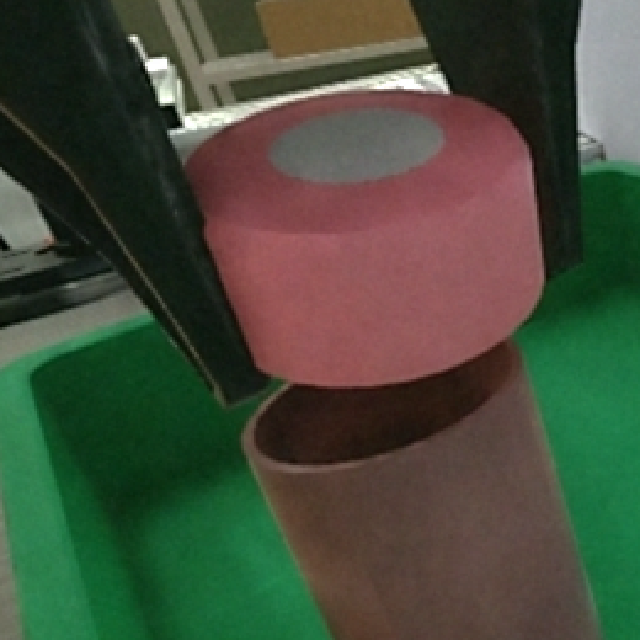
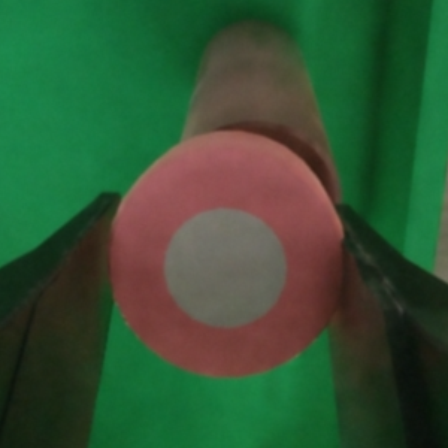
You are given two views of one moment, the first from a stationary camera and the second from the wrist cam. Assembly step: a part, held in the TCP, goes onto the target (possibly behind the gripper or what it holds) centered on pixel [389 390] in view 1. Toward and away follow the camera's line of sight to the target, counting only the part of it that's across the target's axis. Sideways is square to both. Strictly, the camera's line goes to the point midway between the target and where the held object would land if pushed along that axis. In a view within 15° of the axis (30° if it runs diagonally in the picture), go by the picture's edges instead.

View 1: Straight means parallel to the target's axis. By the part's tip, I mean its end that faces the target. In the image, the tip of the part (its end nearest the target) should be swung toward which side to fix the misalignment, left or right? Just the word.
right
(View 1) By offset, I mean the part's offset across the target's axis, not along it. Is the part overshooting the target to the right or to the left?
right
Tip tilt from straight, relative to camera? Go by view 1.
14.9° away from the camera.
